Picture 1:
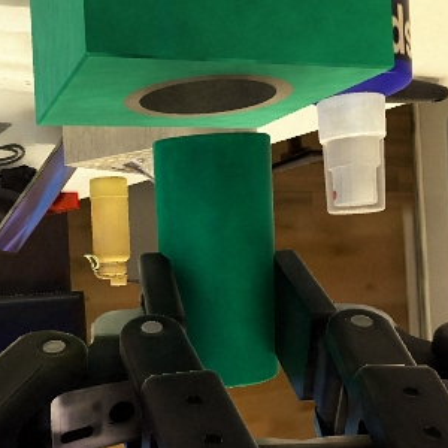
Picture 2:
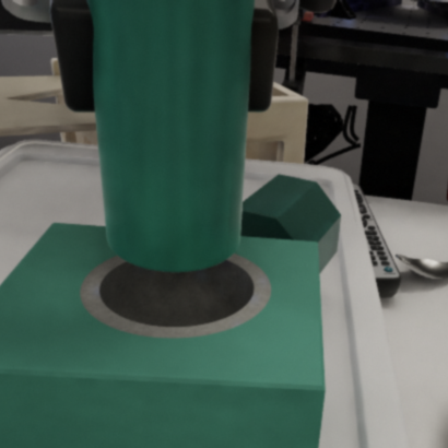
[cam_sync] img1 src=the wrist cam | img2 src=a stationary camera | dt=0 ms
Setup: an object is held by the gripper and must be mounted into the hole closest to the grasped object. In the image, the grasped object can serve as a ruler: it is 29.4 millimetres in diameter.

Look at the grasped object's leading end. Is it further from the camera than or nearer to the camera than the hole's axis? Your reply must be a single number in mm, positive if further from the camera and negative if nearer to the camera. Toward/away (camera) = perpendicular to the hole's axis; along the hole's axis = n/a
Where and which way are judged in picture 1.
-3
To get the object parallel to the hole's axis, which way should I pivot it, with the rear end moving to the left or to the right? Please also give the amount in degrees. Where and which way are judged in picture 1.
0 deg
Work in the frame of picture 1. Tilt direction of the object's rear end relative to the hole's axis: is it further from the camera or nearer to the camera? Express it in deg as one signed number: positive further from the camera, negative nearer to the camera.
6
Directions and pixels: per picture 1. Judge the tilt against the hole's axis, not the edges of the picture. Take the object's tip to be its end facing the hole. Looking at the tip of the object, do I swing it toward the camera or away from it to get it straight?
Away
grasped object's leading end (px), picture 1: [210, 138]
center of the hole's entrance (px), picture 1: [207, 98]
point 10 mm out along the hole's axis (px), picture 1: [209, 137]
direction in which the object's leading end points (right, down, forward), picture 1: [-0.06, -0.99, -0.10]
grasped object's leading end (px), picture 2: [175, 237]
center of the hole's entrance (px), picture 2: [178, 285]
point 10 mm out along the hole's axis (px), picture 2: [177, 246]
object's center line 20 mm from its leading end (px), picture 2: [173, 154]
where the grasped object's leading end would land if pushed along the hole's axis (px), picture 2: [176, 278]
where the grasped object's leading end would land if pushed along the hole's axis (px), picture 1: [208, 95]
